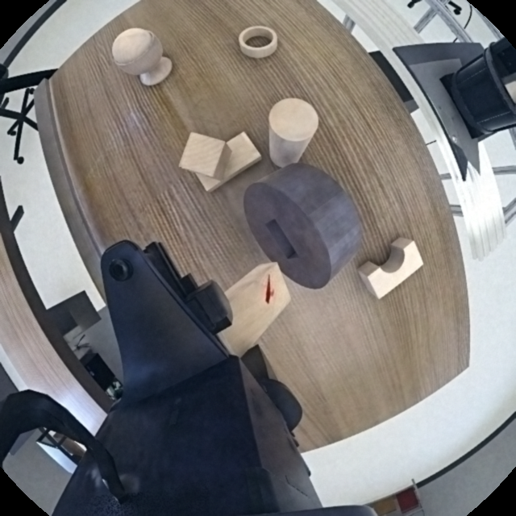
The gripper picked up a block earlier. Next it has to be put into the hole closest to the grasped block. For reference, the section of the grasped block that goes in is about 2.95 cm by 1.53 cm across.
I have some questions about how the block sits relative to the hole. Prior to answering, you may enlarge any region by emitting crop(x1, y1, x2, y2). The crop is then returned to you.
crop(180, 140, 390, 350)
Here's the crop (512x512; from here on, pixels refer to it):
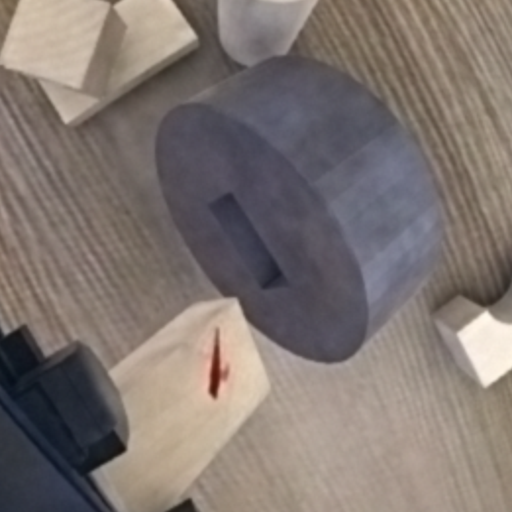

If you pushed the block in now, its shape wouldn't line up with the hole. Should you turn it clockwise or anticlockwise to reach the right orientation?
Turn it anticlockwise.

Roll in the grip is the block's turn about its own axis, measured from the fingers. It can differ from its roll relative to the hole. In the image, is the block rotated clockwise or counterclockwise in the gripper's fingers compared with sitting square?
clockwise

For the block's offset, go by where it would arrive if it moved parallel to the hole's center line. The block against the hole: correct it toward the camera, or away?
away

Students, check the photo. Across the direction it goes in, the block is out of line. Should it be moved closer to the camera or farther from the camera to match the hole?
Farther

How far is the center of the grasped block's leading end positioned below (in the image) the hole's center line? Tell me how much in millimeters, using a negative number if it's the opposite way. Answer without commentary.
20.8

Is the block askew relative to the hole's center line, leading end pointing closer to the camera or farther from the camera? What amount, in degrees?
27.1° farther

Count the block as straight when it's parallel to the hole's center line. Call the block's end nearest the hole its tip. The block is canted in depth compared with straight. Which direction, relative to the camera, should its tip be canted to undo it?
Toward the camera

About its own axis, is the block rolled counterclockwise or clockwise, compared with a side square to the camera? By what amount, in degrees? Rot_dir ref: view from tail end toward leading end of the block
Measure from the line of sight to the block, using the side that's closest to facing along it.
31.3° clockwise

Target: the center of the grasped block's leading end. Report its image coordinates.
x=234, y=345

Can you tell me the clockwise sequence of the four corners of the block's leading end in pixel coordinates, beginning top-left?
x=194, y=301, x=237, y=295, x=273, y=388, x=230, y=389

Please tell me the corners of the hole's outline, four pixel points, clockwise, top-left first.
x=206, y=204, x=230, y=191, x=290, y=286, x=262, y=290

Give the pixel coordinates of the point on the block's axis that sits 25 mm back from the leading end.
x=183, y=395

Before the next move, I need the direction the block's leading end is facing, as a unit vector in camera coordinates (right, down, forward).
[0.55, -0.43, 0.71]

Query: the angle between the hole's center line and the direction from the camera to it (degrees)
64.2

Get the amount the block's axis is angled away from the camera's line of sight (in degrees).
44.9

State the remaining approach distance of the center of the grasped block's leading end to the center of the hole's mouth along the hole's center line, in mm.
23.6 mm

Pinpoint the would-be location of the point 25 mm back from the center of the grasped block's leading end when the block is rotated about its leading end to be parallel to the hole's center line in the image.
x=164, y=400

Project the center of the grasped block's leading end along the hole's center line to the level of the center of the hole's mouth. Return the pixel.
x=292, y=297

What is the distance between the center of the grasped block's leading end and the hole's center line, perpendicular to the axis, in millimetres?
20.9
